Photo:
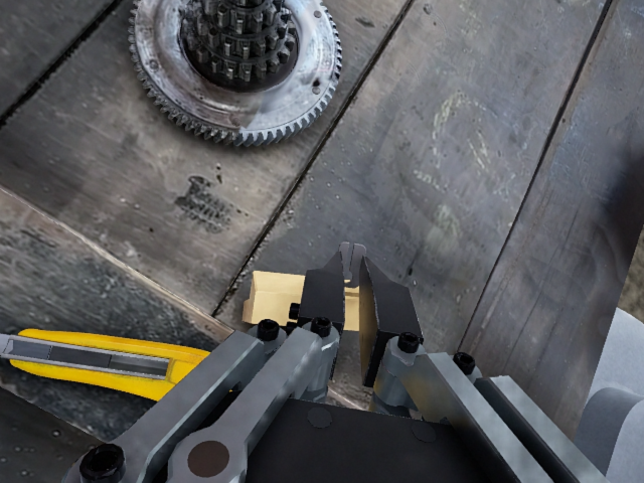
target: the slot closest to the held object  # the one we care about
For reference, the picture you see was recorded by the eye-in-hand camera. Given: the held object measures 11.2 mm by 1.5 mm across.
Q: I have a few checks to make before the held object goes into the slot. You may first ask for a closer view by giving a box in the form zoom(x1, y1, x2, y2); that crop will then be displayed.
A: zoom(270, 230, 380, 340)
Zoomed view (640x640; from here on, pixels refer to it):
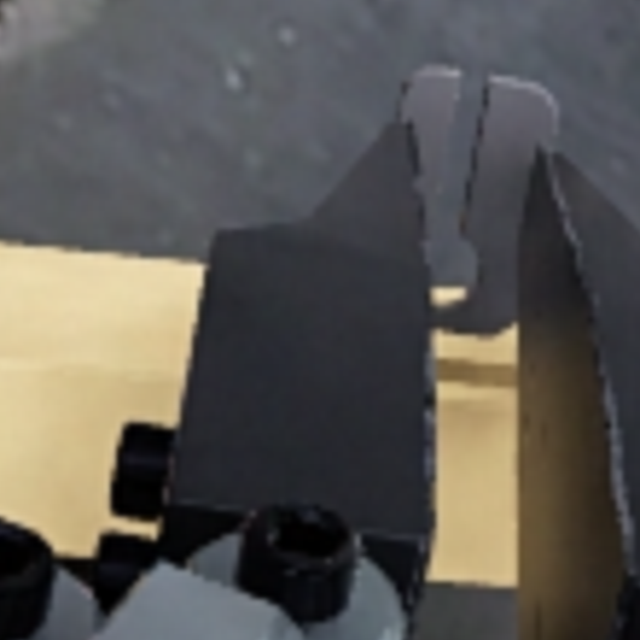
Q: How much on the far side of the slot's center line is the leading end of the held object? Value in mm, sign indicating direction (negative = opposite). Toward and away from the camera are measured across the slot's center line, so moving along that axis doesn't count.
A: -0.2
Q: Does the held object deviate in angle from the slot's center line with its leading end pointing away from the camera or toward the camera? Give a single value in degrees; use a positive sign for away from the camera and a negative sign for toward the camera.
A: 4
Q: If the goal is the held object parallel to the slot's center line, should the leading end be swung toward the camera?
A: Yes
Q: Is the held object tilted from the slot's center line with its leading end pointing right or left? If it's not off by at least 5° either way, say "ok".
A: ok
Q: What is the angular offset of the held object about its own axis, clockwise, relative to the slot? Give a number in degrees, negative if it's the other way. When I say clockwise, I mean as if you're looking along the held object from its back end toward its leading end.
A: 12
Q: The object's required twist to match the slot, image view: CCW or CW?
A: CCW
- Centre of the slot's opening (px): x=443, y=370
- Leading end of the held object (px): x=436, y=328
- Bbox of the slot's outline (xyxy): [335, 348, 552, 392]
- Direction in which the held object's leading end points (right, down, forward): [-0.16, 0.95, 0.26]
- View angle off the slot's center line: 72°
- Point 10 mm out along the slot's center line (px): x=467, y=237
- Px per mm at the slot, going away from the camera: 4.2
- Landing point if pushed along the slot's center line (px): x=429, y=368
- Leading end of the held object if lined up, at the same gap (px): x=450, y=330
